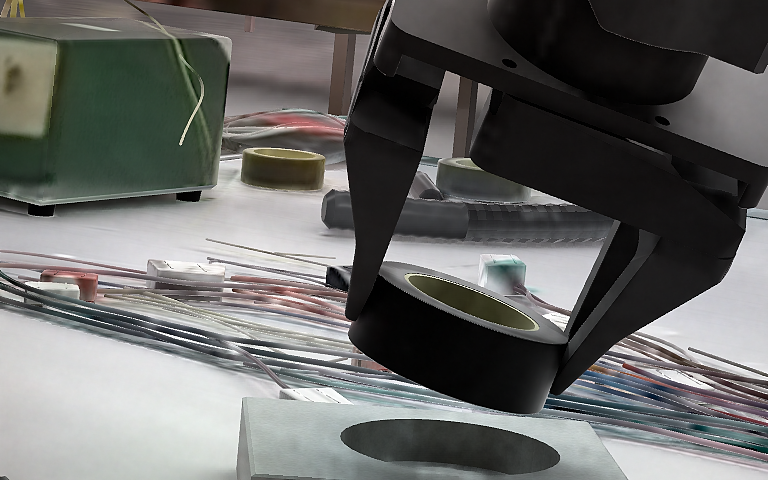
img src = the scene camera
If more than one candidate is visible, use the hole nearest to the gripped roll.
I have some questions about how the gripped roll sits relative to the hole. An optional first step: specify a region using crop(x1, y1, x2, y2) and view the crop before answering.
crop(260, 60, 680, 480)
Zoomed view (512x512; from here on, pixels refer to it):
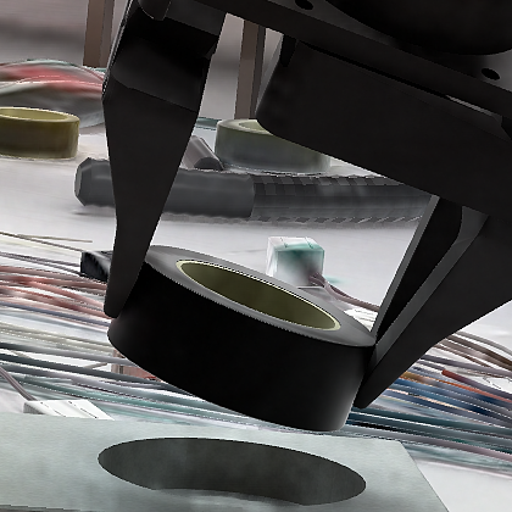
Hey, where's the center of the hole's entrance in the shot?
[231, 470]
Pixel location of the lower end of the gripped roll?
[225, 379]
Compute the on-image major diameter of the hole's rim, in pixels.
270 px
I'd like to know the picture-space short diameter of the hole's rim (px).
63 px
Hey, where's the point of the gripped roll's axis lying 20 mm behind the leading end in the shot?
[256, 298]
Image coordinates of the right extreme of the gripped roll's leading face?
[343, 425]
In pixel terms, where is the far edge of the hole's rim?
[234, 440]
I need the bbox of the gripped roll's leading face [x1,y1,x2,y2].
[106, 328, 343, 433]
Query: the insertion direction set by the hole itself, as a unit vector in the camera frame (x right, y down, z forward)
[-0.09, 0.98, 0.15]
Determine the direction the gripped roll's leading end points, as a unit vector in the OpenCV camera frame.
[-0.35, 0.92, 0.17]
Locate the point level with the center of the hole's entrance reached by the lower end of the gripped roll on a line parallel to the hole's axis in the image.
[216, 468]
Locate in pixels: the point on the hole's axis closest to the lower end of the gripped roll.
[240, 381]
